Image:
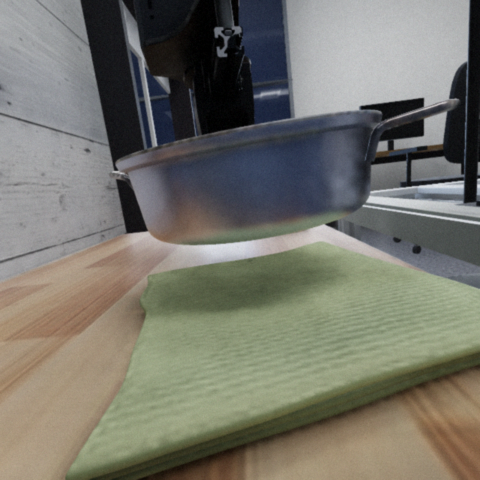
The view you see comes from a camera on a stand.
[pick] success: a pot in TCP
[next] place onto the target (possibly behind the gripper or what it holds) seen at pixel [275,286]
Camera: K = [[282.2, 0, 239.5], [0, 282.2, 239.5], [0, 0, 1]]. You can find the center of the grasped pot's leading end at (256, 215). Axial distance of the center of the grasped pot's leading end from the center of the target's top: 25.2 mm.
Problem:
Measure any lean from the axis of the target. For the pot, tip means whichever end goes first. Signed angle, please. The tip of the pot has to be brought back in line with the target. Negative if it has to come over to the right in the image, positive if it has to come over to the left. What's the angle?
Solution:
3.1°
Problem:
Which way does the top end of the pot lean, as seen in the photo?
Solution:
Left
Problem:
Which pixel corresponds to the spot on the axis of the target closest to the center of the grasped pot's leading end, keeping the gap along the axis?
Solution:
(268, 219)
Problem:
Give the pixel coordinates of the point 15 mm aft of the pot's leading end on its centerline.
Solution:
(250, 180)
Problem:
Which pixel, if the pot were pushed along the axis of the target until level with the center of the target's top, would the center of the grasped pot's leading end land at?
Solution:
(262, 272)
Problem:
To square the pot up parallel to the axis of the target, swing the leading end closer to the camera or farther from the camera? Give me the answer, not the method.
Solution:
Closer
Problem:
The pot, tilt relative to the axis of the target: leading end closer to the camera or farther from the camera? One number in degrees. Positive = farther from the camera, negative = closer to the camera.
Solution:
4.2
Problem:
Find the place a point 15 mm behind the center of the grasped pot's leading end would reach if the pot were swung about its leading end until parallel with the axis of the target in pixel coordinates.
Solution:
(252, 179)
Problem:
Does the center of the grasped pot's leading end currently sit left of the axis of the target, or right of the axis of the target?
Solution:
Left
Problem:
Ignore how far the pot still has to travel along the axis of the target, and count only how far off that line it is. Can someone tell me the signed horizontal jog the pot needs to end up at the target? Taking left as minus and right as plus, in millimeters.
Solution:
+4.6 mm
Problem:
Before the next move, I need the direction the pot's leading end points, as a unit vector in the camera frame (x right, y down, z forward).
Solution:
[0.17, 0.95, 0.25]
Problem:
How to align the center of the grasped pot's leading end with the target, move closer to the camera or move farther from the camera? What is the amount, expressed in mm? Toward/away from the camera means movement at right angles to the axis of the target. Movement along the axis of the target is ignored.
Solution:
18.7 mm closer
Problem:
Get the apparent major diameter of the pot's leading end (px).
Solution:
213
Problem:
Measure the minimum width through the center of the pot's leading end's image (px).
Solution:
40
